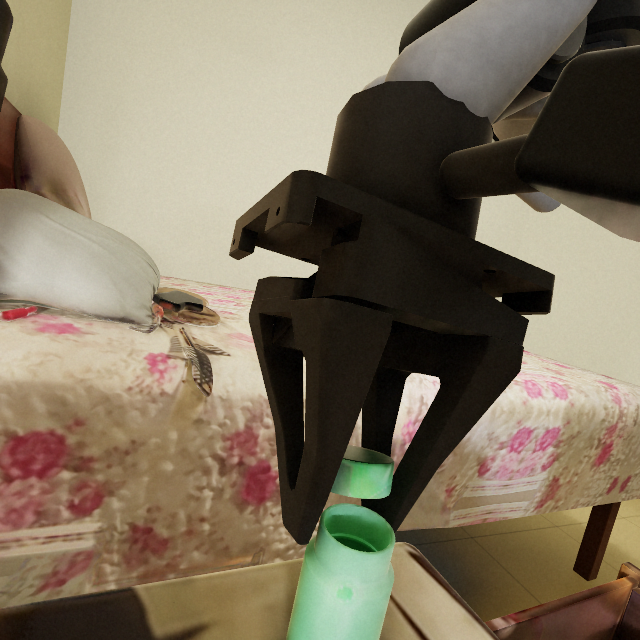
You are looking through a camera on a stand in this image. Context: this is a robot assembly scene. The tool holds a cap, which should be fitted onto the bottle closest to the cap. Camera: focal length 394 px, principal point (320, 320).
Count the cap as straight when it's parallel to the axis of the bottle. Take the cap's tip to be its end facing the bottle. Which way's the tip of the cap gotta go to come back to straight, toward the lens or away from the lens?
Away

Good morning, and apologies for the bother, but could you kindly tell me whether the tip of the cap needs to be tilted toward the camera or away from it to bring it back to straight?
Away

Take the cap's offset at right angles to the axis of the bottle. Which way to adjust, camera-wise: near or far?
Near.

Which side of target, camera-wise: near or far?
Far.

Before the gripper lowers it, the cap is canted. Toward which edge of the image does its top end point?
Left

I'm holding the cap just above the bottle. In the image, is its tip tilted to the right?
Yes

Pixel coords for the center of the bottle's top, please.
(357, 526)

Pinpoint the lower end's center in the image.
(347, 484)

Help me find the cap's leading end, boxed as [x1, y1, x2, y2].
[305, 471, 390, 499]

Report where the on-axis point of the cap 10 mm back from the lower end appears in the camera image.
(351, 454)

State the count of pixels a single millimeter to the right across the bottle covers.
3.2

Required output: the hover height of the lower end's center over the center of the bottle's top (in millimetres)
8.3 mm

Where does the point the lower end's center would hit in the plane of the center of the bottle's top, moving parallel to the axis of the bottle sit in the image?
(342, 506)
